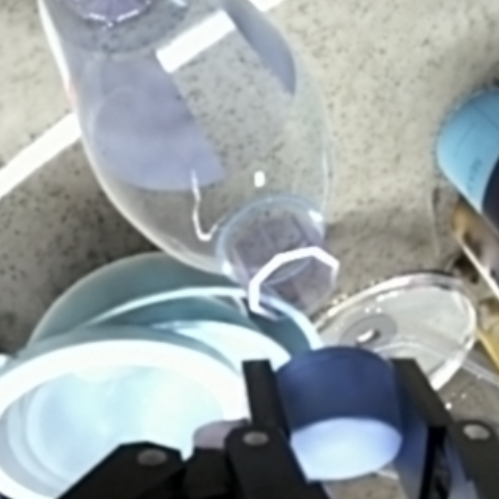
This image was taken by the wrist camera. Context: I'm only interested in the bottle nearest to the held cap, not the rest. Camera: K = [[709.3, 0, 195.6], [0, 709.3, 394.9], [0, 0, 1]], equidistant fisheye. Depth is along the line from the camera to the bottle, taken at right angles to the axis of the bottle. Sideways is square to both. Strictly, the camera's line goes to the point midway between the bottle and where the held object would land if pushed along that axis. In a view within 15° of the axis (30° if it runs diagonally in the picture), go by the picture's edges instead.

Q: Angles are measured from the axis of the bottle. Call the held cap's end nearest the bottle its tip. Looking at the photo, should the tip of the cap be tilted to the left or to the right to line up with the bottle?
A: To the left.
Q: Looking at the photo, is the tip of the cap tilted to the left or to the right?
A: To the right.
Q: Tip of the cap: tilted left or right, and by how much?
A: Right by 15.7°
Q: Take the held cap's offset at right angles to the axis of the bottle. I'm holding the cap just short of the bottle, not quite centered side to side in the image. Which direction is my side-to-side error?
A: Leftward.
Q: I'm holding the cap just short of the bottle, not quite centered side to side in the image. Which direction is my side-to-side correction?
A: Rightward.
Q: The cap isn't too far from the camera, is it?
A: Yes, it is.
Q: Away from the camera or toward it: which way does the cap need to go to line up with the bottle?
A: toward
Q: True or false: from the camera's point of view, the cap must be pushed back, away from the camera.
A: False
